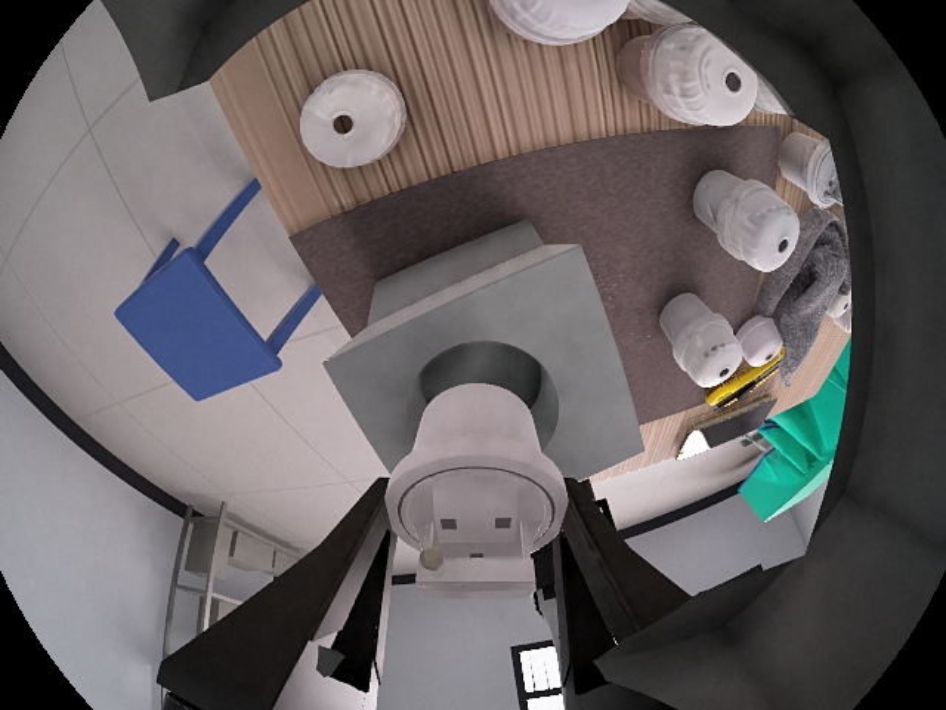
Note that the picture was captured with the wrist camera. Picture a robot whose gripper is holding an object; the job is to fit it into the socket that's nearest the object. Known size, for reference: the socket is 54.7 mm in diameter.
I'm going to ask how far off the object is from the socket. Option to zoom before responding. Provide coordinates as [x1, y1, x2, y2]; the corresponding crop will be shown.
[230, 260, 610, 640]
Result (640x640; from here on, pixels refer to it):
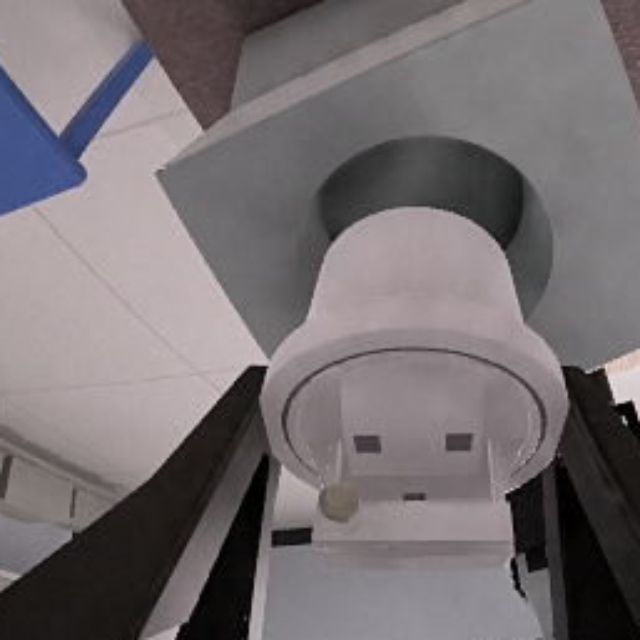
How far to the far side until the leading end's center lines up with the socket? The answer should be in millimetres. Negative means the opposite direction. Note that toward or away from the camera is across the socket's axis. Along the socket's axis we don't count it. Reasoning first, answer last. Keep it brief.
Leading end at (415, 286), socket at (426, 261)
Gap along the axis ≈ 4.9 mm
Pushed straight in, it lands at (414, 275)
Its miss has a component of 13.4 px to the far side
Scale that way ≈ 4.17 px/mm
Offset = 13.4 / 4.17 = 3.2 mm
Final answer: -3.2
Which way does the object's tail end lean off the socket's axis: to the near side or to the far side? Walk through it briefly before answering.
Leading end at (415, 286)
50 mm back along its center line: (413, 499)
If it were straight, that would be at (419, 462)
The difference has a component of 41.3 px to the far side
At about 4.6 px/mm, that's 41.3 / 4.6 = 9.0 mm
Its tail end leans asin(9.0 / 50) = 10° that way, so its leading end points to the near side
Final answer: far side
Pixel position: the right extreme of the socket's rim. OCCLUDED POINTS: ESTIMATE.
(553, 253)
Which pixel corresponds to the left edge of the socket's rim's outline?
(297, 266)
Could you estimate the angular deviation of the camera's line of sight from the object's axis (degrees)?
40
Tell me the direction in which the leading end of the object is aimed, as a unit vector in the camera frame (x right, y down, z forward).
[0.01, -0.46, 0.89]
